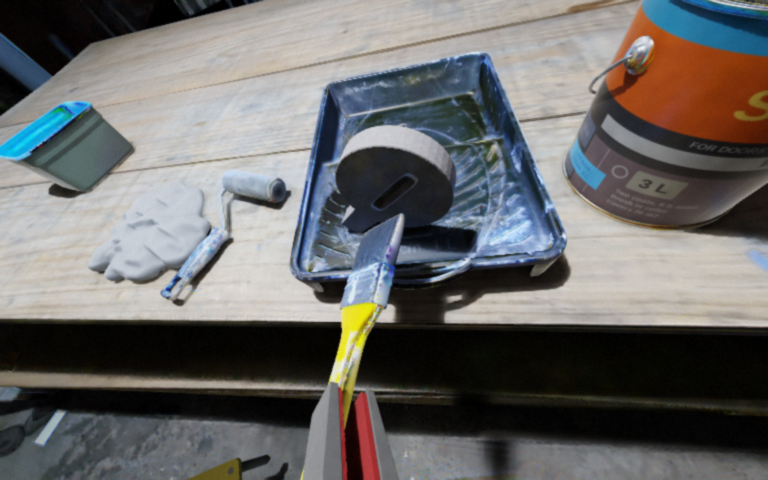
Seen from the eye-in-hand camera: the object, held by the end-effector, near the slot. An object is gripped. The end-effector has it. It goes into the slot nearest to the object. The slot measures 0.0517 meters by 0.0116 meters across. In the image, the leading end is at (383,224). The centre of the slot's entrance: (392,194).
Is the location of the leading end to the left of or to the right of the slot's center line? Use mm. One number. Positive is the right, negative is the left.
-0.2

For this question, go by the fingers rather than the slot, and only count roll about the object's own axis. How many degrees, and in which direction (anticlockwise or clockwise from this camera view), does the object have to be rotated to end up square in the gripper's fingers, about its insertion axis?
11.0°, anticlockwise

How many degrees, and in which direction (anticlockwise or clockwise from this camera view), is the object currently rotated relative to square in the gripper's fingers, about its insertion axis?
11.0°, clockwise

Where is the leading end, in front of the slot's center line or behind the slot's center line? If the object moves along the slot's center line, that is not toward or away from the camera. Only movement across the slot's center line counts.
behind

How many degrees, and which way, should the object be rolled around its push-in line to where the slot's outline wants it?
6.9° counterclockwise.

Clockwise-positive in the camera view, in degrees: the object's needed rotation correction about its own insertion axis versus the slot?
-6.9°

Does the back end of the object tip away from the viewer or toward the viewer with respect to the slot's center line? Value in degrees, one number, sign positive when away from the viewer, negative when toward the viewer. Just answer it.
-1.4

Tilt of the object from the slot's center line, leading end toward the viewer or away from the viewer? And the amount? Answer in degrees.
away, 1.4°

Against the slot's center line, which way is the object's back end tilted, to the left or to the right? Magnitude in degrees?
right, 1.1°

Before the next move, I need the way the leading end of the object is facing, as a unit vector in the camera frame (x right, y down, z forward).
[0.21, -0.85, 0.49]

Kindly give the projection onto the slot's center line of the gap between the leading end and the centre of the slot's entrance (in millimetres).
24.1 mm

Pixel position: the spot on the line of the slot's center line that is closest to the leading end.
(385,219)

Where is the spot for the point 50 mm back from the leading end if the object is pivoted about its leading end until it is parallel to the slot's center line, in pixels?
(365,284)

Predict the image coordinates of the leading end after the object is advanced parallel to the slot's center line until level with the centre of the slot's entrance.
(390,200)

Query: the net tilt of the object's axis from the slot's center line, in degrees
1.8°
